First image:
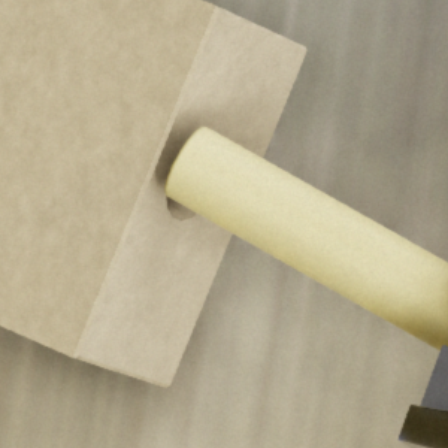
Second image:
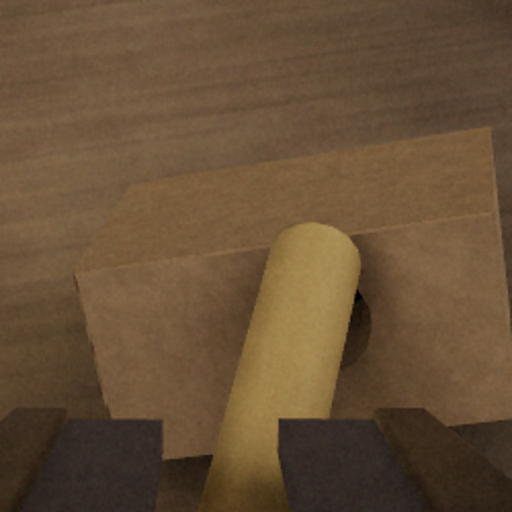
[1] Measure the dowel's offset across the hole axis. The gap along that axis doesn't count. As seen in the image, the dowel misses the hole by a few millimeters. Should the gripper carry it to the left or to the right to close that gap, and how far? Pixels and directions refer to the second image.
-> To the right, 1.9 mm
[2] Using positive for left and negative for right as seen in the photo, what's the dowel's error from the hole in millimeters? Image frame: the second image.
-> +1.9 mm
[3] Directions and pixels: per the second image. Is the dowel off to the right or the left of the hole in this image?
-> The left
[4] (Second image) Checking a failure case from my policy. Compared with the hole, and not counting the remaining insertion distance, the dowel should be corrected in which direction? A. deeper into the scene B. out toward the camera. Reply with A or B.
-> A
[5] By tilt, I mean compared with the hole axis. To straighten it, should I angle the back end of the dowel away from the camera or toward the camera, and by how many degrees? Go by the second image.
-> Toward the camera, 19 degrees
